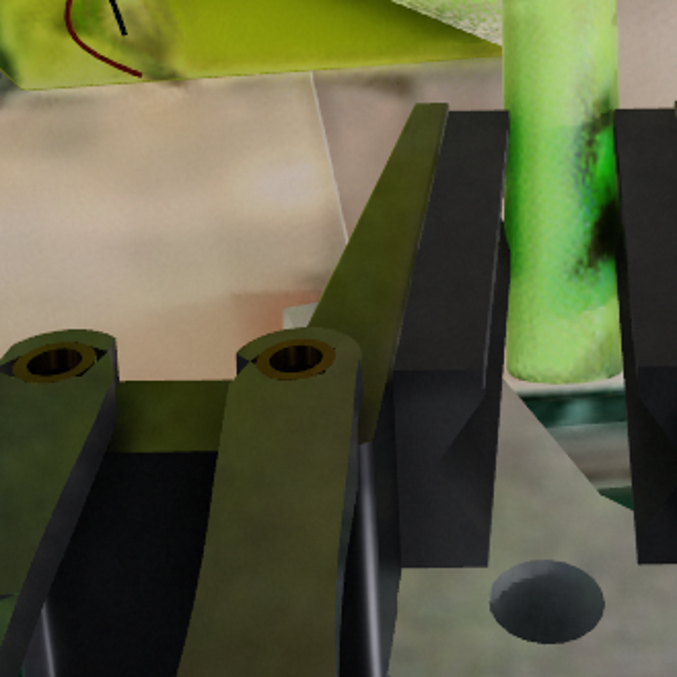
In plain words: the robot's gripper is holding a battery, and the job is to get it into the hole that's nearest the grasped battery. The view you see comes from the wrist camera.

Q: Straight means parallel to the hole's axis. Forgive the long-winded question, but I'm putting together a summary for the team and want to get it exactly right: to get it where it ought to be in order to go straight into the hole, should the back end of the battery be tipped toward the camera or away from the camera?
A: Toward
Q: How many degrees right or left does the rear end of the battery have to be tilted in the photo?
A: 5° right.
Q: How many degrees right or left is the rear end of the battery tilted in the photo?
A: 5° left.
